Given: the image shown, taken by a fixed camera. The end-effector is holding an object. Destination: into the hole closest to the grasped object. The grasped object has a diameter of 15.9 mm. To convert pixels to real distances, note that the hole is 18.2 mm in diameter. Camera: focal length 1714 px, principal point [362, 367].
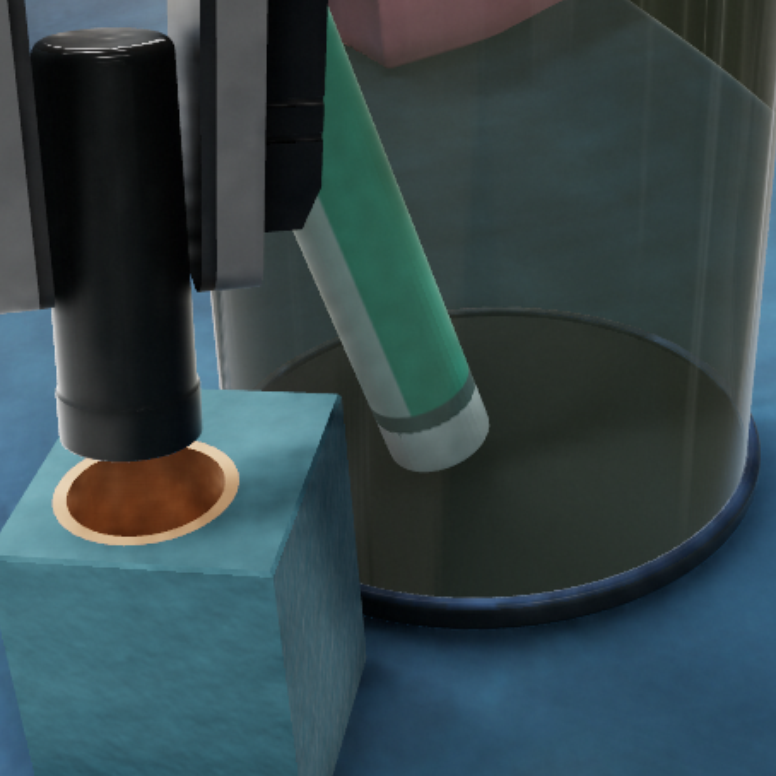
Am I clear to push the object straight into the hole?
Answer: No. Swing the object's upper end 5° left and 9° to the near side, pivoting on its lower end. Then guide it straight in.
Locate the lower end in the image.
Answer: [131, 433]
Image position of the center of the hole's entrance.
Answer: [146, 489]
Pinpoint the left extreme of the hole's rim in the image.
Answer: [66, 503]
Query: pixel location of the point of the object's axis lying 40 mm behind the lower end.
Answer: [105, 80]
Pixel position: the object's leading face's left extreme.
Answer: [59, 440]
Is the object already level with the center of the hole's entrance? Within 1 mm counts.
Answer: No
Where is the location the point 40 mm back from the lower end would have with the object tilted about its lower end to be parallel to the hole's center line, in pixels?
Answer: [74, 100]
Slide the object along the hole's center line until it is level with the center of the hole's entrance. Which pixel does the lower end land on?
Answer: [141, 489]
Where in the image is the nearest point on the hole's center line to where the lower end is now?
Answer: [136, 433]
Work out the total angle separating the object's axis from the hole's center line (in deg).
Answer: 10°
